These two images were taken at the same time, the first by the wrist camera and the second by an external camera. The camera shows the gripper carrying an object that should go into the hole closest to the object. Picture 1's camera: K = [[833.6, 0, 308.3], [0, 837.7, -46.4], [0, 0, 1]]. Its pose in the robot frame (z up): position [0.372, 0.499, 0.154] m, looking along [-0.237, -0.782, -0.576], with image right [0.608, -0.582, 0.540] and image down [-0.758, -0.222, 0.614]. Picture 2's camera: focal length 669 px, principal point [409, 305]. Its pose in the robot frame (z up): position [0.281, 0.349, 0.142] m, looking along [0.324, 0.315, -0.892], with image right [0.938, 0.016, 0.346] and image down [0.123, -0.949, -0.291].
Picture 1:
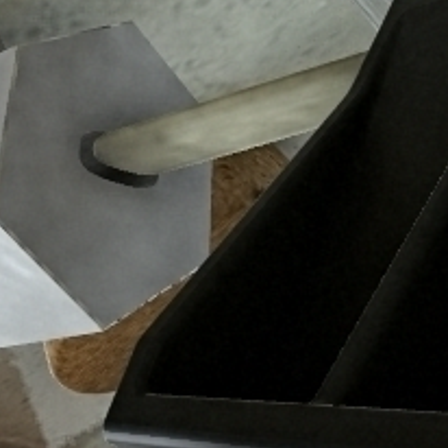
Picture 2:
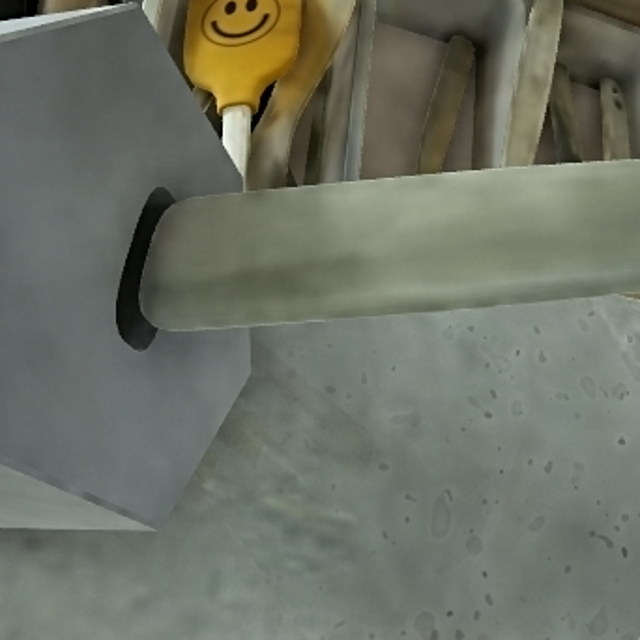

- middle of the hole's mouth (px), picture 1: [121, 160]
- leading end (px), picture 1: [120, 158]
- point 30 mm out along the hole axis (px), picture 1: [231, 126]
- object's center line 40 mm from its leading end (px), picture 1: [271, 112]
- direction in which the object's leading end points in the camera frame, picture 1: [-0.79, 0.33, 0.52]
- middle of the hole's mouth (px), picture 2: [152, 265]
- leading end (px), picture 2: [155, 264]
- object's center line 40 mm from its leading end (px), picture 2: [488, 235]
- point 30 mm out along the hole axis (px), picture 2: [396, 250]
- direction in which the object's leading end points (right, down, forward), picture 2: [-0.98, 0.07, 0.18]
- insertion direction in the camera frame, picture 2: [-0.98, 0.04, 0.18]
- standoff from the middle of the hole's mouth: 0.3 mm
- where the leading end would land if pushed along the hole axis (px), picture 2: [153, 264]
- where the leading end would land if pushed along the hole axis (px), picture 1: [119, 158]
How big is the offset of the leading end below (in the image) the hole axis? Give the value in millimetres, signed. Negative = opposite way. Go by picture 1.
-0.4
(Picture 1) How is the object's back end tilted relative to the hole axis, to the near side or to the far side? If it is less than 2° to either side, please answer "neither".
neither
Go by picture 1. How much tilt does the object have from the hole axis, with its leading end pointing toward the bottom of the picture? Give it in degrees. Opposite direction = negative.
0
